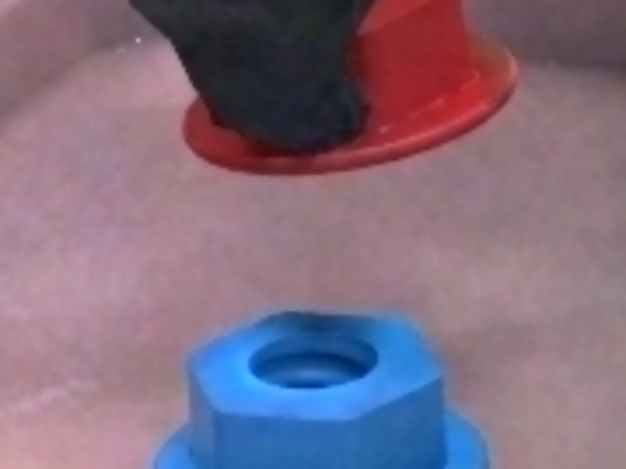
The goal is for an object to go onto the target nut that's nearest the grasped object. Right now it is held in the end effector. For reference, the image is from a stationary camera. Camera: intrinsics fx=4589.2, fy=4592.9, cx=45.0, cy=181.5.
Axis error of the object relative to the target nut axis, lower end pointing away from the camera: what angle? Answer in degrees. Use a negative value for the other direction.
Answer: -1
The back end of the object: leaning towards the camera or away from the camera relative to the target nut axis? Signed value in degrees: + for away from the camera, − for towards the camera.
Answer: +1
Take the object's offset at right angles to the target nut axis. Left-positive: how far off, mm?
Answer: -5.4 mm
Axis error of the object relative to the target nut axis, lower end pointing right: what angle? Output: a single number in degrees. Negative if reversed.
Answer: +7
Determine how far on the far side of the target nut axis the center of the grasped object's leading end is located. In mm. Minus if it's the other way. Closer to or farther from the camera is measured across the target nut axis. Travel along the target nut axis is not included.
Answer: +12.2
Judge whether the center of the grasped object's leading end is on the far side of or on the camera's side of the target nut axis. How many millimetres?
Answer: 12.2 mm to the far side
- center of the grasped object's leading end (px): [351, 111]
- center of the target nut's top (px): [313, 360]
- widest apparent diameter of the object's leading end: 341 px
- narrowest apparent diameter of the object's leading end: 121 px
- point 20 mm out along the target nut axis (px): [301, 177]
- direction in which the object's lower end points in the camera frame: [0.20, 0.91, 0.36]
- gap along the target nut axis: 21.8 mm
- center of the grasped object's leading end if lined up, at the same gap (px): [300, 160]
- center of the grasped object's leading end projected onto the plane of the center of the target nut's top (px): [363, 306]
